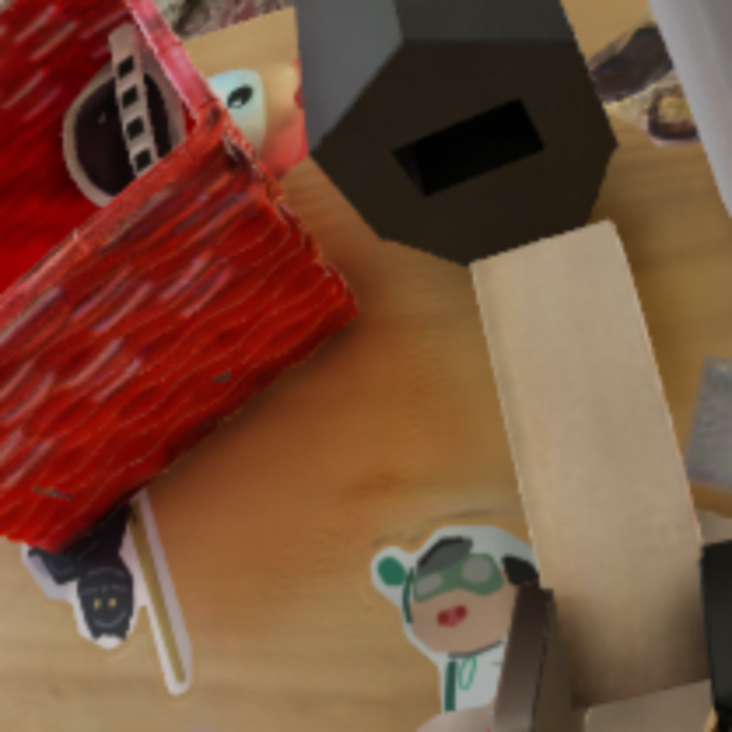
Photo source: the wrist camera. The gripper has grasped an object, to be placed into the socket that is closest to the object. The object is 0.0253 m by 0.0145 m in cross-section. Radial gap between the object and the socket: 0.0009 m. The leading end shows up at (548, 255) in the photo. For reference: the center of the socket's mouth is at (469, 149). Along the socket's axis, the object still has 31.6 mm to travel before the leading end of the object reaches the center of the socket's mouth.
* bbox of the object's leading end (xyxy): [468, 217, 624, 290]
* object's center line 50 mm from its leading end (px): (617, 534)
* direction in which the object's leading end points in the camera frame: [-0.20, -0.94, 0.28]
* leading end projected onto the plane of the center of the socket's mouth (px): (512, 130)

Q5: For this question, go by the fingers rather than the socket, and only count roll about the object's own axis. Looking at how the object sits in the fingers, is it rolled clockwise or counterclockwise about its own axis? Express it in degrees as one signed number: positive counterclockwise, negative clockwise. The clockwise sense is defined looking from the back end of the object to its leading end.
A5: 1

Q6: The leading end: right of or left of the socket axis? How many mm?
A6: right, 9 mm

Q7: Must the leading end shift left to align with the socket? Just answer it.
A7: yes

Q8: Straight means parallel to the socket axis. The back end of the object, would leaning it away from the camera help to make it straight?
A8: No

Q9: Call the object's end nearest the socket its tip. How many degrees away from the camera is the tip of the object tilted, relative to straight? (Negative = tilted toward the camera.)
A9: -12°

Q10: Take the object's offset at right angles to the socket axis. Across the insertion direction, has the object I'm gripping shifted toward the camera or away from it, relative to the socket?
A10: It has shifted toward the camera.

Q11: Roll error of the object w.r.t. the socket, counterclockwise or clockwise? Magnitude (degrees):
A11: clockwise, 2°
